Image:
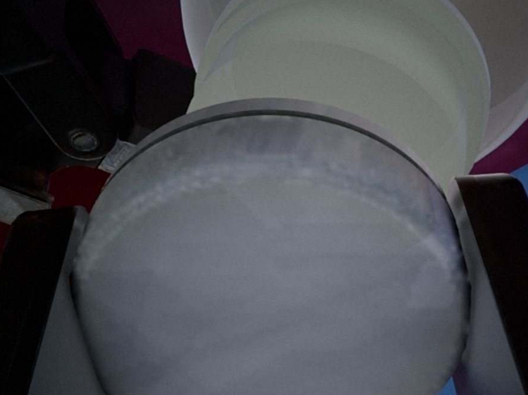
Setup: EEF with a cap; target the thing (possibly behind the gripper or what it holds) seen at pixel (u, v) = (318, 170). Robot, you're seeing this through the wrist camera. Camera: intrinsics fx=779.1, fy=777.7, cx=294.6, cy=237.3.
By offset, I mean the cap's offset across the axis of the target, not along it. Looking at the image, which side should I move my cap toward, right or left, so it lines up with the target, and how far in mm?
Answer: Right, 2 mm

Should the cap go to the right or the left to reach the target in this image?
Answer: The right

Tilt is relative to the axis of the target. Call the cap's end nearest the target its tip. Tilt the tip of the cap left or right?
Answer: Right

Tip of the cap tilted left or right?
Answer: Left

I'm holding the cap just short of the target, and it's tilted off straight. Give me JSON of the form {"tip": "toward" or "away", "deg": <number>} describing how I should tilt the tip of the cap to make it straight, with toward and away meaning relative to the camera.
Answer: {"tip": "toward", "deg": 9}
